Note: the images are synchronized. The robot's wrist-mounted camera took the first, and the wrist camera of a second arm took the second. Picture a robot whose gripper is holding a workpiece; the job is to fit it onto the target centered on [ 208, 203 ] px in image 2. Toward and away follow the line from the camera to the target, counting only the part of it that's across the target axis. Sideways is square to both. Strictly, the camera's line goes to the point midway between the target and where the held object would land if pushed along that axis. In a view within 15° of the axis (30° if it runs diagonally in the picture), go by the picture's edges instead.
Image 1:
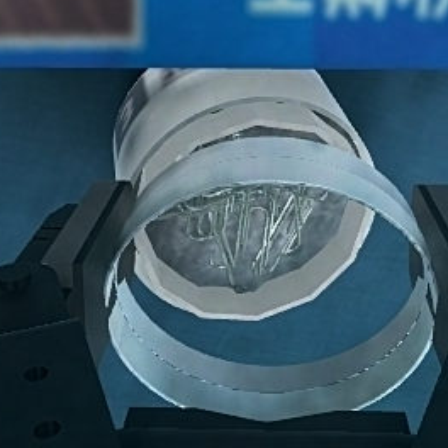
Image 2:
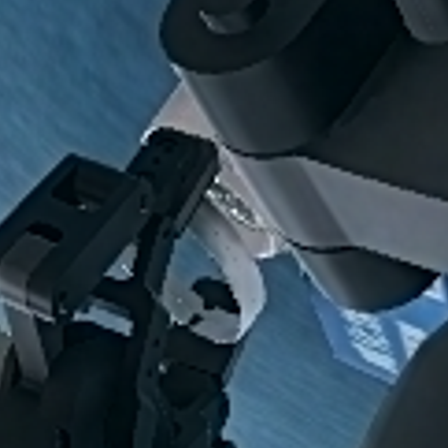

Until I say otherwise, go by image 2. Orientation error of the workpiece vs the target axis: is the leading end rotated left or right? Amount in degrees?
11° right
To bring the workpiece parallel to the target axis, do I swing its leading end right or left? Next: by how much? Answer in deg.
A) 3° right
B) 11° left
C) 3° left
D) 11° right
B
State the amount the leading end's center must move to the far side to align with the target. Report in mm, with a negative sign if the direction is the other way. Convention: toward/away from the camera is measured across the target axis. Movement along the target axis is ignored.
2.0
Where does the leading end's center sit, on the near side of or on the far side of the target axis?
near side
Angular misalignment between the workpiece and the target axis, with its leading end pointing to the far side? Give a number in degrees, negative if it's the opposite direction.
9
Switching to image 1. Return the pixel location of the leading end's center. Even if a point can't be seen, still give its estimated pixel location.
[270, 261]
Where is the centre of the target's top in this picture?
[257, 226]
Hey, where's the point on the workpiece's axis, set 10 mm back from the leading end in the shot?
[270, 301]
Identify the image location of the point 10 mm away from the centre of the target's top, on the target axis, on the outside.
[268, 256]
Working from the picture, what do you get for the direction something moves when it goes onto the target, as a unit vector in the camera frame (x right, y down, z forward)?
[-0.21, -0.38, 0.90]
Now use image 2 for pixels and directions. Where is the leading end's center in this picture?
[192, 240]
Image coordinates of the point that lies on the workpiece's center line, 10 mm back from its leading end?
[173, 258]
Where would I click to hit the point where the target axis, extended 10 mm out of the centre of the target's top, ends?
[193, 226]
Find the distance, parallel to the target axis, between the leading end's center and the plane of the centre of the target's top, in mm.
14.8 mm
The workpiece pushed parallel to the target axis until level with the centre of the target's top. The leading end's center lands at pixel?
[214, 206]
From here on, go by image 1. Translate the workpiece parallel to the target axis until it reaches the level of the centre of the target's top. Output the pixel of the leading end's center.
[254, 215]
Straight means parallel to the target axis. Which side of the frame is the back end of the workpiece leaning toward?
Left
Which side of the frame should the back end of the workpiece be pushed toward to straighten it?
Right
